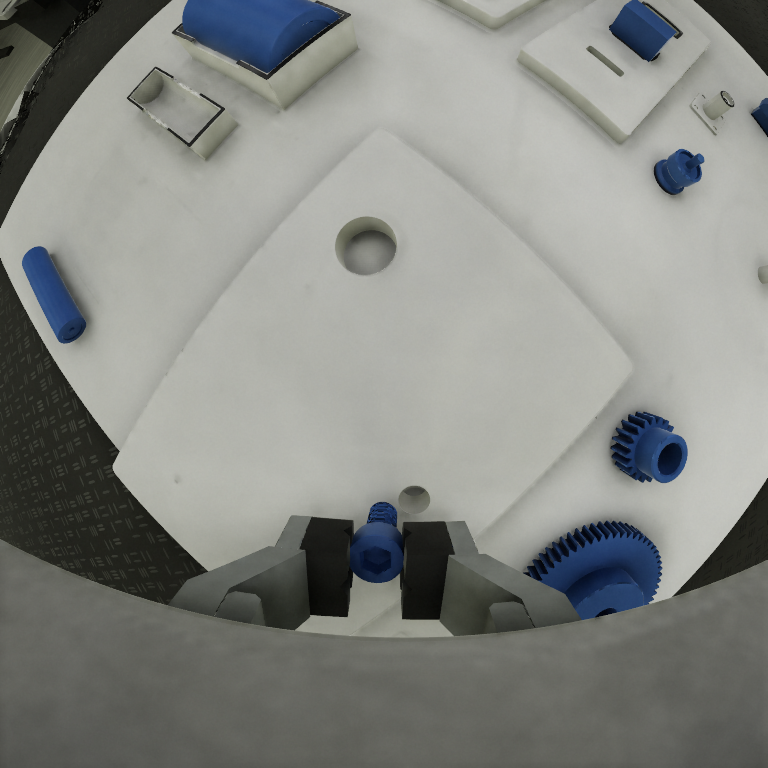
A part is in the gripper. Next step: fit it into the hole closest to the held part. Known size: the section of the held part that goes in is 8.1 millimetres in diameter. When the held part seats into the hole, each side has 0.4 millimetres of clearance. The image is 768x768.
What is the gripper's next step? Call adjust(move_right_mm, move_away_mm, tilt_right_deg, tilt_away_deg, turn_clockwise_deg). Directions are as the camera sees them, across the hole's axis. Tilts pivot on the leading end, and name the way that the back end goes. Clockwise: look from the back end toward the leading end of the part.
adjust(8.6, -4.4, 0, 4, 0)
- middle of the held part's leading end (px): (383, 514)
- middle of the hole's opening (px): (414, 500)
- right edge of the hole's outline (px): (429, 501)
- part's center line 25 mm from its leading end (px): (376, 554)
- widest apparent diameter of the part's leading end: 28 px
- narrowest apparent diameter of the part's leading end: 25 px
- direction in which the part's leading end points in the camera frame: [0.06, -0.04, 1.00]
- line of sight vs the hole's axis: 24 degrees
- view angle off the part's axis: 22 degrees
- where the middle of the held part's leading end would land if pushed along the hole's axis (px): (383, 511)
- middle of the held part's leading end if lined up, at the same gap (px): (414, 502)
